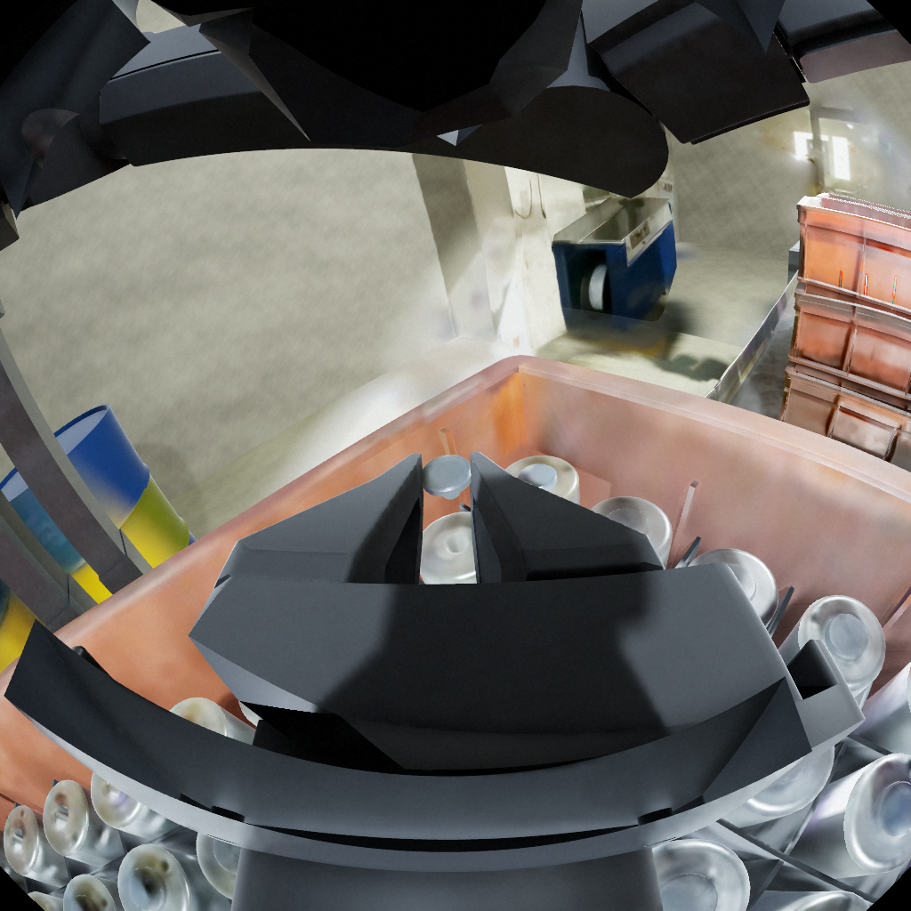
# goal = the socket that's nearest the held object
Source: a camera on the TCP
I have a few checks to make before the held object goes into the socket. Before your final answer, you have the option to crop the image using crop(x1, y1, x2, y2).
crop(390, 440, 540, 590)
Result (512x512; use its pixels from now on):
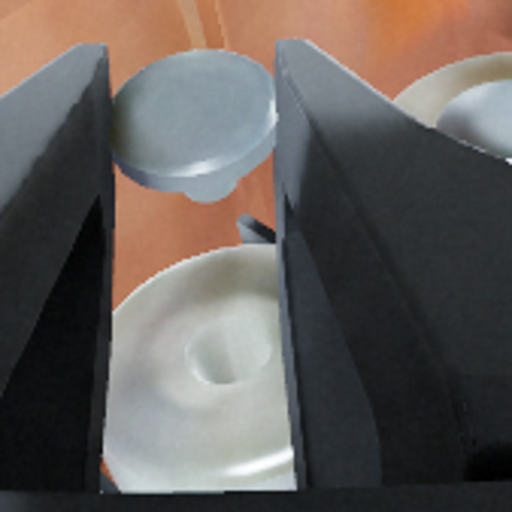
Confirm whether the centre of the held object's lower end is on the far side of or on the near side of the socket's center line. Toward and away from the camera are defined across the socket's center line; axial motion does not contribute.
Near side
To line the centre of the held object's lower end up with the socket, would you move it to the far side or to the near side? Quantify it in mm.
Far side, 3.7 mm
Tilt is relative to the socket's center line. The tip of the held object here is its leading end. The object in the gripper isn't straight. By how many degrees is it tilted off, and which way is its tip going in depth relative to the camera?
6°, tip away from the camera
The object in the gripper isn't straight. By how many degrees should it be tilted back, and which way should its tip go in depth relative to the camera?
6°, tip toward the camera
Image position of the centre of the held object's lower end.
[209, 181]
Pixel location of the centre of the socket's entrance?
[228, 350]
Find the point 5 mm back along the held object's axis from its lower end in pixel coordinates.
[199, 143]
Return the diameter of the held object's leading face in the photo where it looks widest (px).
59 px
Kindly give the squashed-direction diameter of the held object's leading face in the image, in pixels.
42 px
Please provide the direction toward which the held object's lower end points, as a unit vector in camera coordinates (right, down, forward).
[0.17, 0.74, 0.65]
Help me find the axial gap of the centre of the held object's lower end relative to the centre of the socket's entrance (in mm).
25.6 mm
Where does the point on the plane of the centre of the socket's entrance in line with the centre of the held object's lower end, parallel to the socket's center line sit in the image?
[264, 366]
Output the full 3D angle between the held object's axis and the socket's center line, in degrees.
6°
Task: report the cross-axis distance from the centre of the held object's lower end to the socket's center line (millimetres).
4.8 mm
